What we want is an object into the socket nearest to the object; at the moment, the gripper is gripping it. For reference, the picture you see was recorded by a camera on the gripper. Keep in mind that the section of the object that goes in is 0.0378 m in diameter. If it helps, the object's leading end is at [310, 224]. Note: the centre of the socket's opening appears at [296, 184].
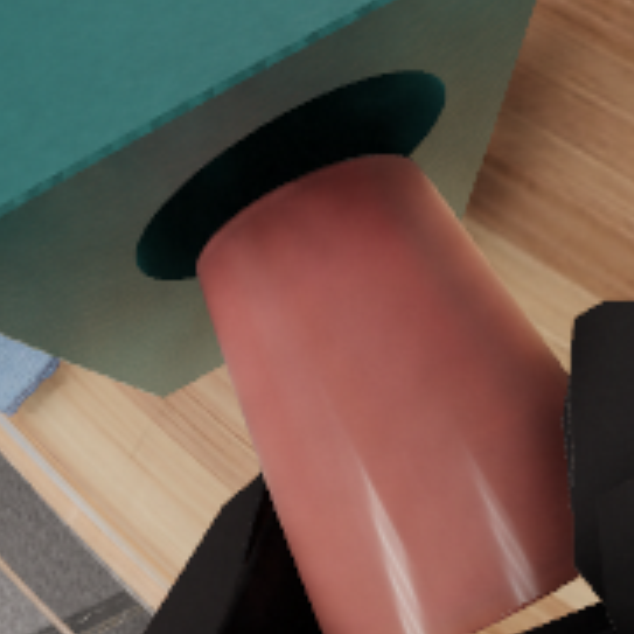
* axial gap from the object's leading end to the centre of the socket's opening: 2.3 mm
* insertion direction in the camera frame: [-0.52, -0.79, 0.33]
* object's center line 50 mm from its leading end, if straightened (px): [516, 551]
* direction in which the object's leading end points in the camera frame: [-0.44, -0.80, 0.41]
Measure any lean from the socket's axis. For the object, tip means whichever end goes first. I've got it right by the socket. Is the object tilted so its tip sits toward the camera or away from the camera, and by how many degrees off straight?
Tip away from the camera, 5.0°
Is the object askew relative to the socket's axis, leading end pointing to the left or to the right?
right
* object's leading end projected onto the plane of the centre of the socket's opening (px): [301, 210]
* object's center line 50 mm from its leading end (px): [489, 571]
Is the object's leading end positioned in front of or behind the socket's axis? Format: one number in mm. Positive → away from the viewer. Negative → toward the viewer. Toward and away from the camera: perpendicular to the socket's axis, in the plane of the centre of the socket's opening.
+10.3
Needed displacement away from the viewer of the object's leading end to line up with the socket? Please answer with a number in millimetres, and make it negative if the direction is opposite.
-10.3
